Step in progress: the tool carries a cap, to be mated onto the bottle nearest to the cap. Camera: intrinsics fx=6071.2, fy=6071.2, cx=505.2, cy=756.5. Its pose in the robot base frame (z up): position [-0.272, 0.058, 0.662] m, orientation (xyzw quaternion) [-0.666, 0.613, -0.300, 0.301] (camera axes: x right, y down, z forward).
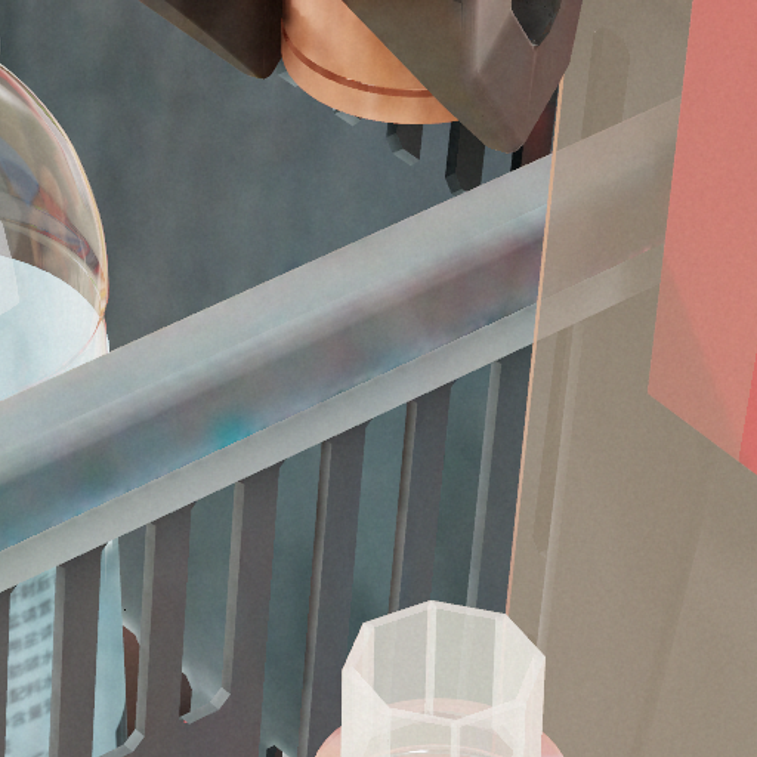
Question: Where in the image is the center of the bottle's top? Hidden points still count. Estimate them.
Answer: (444, 663)

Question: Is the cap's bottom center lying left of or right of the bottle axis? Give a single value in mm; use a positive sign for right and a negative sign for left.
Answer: -5.3

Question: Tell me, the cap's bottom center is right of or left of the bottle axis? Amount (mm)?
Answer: 5.3 mm left

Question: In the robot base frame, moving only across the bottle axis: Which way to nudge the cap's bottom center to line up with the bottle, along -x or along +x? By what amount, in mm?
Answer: 5.1 mm -x

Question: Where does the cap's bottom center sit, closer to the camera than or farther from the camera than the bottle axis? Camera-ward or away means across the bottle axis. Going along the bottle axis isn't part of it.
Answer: Farther

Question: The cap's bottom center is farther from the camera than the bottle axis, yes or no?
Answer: Yes

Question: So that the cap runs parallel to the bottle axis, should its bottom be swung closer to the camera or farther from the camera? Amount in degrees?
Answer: 0 degrees

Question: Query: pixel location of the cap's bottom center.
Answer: (414, 50)

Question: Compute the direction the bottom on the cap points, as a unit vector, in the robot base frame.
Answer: [0.00, -0.01, -1.00]

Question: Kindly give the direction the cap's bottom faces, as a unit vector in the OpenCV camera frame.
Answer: [-0.02, 0.77, 0.64]

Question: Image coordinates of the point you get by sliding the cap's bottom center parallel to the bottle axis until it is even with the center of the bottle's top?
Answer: (400, 633)

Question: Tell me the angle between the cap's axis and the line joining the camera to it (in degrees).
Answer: 57

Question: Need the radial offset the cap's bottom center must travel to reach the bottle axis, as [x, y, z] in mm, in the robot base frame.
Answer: [-5.1, -5.7, 0.0]
